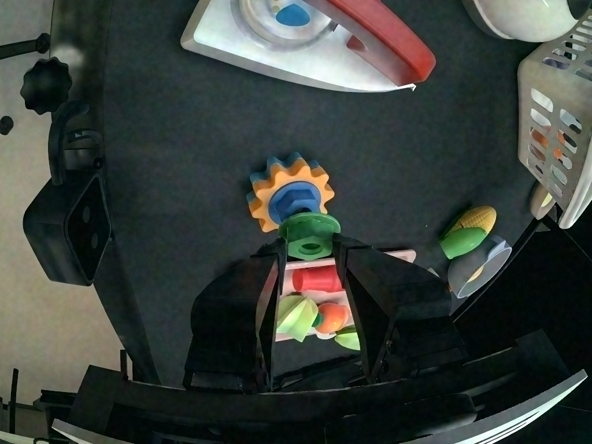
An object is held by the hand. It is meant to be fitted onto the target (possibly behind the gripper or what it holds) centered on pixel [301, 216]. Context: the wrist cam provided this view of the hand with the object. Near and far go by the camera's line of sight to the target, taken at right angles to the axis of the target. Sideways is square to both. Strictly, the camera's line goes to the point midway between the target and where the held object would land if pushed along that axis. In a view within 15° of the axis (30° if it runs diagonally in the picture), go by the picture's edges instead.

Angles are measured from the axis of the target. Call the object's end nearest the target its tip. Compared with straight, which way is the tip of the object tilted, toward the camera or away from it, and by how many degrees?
Toward the camera, 6°
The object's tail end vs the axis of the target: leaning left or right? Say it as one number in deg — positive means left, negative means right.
21
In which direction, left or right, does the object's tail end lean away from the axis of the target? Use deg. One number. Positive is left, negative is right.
21
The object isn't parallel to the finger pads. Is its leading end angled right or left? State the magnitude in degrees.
Right, 1°
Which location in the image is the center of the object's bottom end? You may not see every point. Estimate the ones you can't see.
(309, 229)
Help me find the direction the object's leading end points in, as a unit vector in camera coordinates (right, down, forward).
[-0.02, -0.82, 0.56]
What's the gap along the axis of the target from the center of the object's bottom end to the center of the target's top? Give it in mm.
12.1 mm
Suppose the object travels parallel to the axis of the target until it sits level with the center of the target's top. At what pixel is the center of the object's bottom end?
(301, 216)
